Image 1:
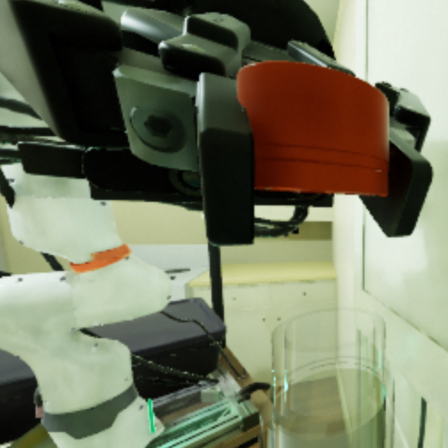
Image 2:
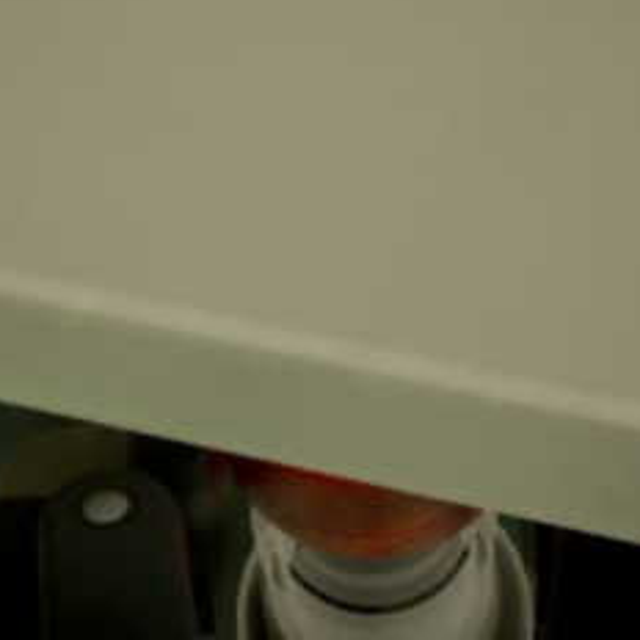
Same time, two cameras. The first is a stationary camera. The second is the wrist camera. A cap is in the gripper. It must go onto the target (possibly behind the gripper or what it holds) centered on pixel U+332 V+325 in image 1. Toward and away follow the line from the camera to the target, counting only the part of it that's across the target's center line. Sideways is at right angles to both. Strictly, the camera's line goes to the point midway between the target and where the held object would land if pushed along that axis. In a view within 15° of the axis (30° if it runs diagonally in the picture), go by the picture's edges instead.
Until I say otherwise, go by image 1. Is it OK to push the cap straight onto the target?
Not yet. Shift the cap 2 mm right and 4 mm closer to the camera. Then guide it straight on.

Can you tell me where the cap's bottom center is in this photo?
(321, 192)

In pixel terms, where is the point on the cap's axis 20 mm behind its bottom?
(320, 104)

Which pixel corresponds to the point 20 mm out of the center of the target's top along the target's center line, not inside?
(331, 246)

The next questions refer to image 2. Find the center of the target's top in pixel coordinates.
(368, 466)

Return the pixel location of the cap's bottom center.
(370, 409)

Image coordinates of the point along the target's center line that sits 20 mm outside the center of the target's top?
(363, 412)

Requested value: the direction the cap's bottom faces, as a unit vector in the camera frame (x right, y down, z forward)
[0.06, 0.48, 0.88]

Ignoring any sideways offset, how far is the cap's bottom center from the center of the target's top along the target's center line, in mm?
33 mm

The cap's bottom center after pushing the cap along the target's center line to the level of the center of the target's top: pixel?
(378, 499)

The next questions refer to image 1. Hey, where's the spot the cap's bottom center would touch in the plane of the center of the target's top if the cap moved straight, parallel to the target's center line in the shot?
(322, 321)

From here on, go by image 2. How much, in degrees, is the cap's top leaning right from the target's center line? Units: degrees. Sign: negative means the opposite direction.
1
